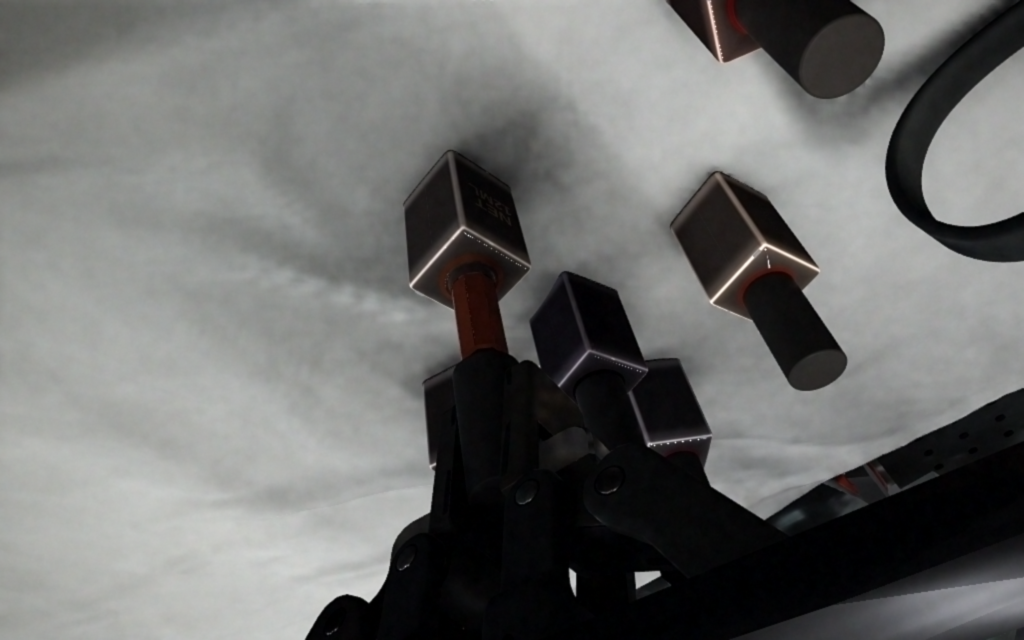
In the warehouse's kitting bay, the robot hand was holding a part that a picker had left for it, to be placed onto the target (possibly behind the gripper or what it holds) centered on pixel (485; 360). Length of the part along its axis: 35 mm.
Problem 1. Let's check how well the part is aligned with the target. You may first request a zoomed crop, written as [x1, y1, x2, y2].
[380, 260, 590, 470]
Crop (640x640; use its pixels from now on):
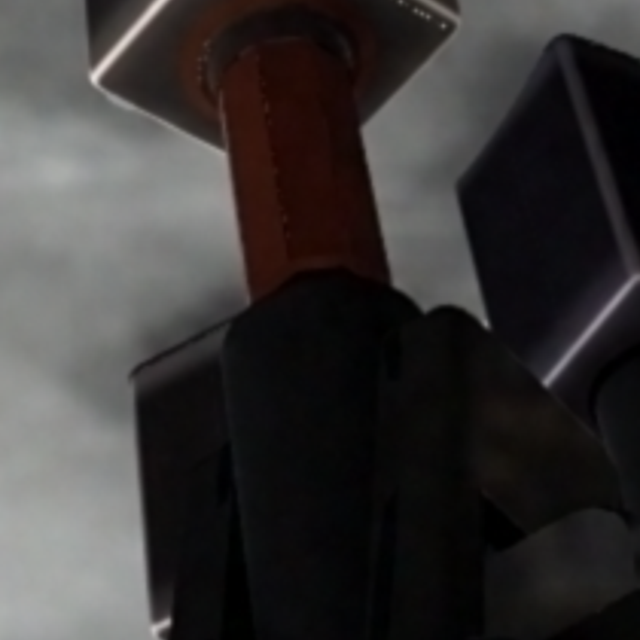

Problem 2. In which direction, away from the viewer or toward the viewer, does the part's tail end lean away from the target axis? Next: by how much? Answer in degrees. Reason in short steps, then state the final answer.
If it were straight, the part would be seen about 47° from end-on
It's seen about 50° from end-on
Its tail end leans 50 - 47 = 3° away from the viewer, so its leading end points toward the viewer
Final answer: 3° away

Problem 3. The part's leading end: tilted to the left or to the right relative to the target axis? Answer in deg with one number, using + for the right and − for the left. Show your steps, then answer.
Leading end at (325, 344)
20 mm back along its center line: (359, 548)
If it were straight, that would be at (358, 540)
The difference has a component of 0.1 px to the left
At about 13.57 px/mm, that's 0.1 / 13.57 = 0.0 mm
Its tail end leans asin(0.0 / 20) = 0° that way
Final answer: 0

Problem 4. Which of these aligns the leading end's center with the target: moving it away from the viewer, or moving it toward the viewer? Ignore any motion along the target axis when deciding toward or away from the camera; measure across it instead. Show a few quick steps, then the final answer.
Leading end at (325, 344), target at (320, 307)
Gap along the axis ≈ 7.1 mm
Pushed straight on, it lands at (314, 283)
Its miss has a component of 24.7 px toward the viewer
Scale that way ≈ 8.43 px/mm
Offset = 24.7 / 8.43 = 2.9 mm
Final answer: Away

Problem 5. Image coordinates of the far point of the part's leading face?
(336, 409)

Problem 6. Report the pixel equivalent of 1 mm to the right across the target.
12.0

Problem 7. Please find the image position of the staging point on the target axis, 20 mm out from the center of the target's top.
(352, 491)

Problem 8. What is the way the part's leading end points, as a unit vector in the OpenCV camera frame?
[-0.15, -0.70, 0.70]
